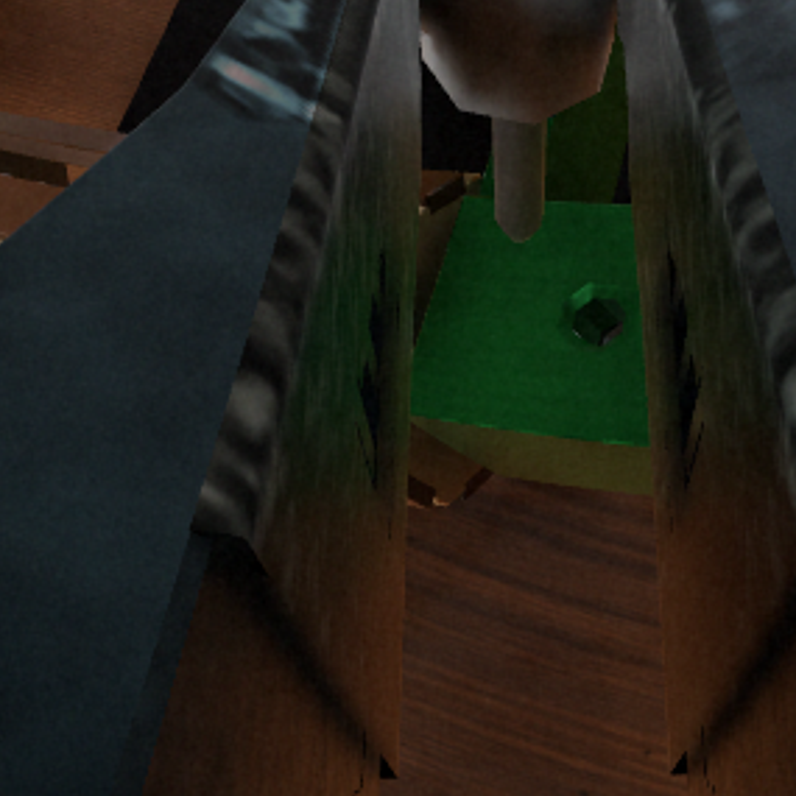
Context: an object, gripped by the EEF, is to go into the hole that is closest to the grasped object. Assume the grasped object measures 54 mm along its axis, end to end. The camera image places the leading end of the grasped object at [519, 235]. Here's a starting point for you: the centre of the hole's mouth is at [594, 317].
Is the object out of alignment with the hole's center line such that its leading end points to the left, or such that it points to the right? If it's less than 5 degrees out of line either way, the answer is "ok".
Left
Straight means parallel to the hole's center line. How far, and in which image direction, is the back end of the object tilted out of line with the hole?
23° to the right
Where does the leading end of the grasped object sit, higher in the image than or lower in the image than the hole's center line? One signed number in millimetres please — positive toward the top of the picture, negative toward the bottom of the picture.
2
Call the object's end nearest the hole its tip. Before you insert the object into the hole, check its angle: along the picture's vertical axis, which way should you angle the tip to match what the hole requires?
Up
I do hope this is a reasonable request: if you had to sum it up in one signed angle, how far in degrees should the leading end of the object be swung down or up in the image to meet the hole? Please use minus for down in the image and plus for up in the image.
+2°
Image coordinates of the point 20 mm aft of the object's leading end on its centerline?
[519, 128]
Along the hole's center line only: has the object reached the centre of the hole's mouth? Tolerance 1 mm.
No
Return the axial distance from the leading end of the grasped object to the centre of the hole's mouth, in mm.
19
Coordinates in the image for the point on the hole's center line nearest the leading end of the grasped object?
[522, 249]
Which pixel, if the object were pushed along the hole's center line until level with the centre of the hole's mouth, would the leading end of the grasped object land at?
[591, 305]
